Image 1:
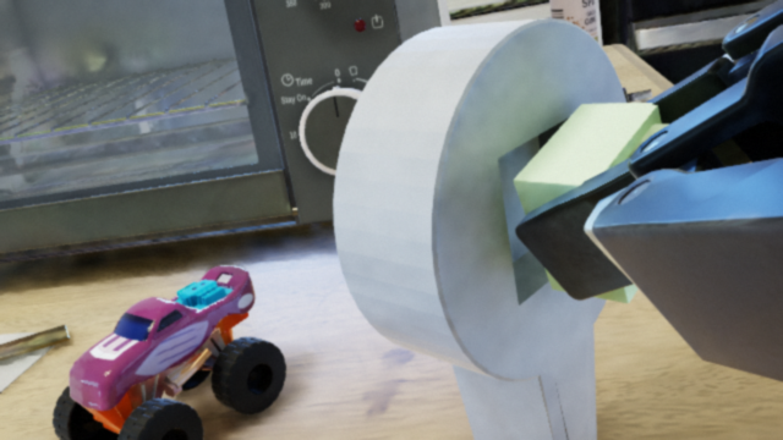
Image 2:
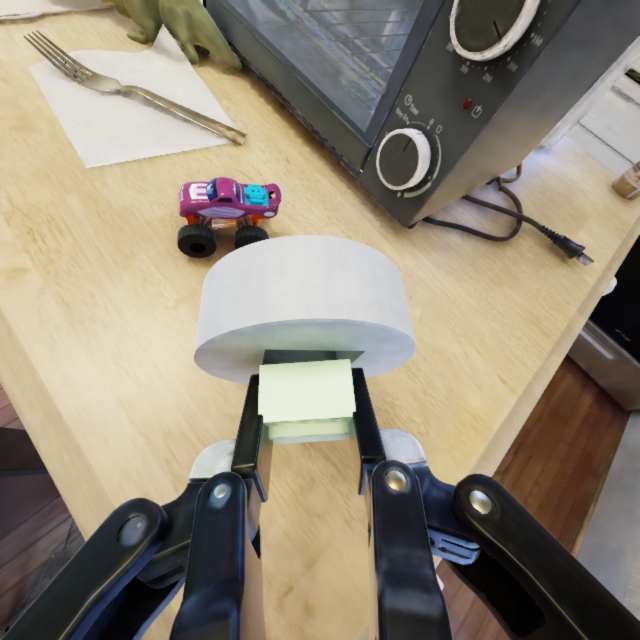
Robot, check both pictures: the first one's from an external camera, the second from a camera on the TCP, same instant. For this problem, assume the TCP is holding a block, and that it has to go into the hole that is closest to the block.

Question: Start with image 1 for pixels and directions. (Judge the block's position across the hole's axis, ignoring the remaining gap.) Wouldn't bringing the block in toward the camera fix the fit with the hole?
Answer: No
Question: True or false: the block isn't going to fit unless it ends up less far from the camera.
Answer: False
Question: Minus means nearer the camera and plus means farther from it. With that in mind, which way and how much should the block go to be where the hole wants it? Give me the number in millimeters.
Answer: +2.0 mm
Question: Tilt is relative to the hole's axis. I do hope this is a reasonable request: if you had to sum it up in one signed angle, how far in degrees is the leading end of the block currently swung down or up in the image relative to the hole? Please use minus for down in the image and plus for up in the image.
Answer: -2°
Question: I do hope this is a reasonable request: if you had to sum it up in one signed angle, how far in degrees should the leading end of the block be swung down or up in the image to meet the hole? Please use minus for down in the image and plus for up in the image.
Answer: +2°
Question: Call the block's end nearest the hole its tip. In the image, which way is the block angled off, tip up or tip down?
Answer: Tip down
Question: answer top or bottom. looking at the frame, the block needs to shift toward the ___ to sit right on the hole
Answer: bottom
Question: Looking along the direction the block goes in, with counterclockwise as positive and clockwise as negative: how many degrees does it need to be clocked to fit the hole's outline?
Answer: -14°
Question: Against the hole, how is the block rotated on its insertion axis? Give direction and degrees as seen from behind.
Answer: Anticlockwise 14°
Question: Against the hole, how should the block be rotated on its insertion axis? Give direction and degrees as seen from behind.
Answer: Clockwise 14°
